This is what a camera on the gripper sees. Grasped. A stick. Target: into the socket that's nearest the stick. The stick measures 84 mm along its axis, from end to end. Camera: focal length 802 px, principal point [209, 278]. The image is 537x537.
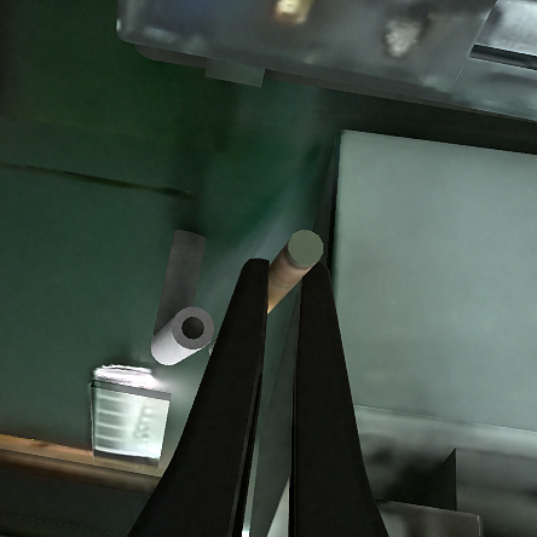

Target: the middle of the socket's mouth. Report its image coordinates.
[193, 328]

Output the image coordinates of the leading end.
[218, 350]

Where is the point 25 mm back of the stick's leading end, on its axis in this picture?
[235, 330]

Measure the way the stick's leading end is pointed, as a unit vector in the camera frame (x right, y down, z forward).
[-0.12, 0.25, 0.96]

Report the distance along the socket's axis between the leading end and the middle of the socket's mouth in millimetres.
Can't tell exactly when looking along the axis: probably 7 to 28 mm. A look from the side would help.

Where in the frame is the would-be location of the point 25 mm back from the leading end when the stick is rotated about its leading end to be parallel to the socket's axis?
[241, 338]

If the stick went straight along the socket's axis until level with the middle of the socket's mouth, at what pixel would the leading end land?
[209, 354]

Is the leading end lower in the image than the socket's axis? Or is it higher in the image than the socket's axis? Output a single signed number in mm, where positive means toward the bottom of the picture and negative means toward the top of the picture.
6.6

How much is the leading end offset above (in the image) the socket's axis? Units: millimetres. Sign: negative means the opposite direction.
-6.6

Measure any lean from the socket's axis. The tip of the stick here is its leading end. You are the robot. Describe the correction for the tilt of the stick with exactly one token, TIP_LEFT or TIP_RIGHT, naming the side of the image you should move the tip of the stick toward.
TIP_LEFT

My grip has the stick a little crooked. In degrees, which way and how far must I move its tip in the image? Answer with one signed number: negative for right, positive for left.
3°

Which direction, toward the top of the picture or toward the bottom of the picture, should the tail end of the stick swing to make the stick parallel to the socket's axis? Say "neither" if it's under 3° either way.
down
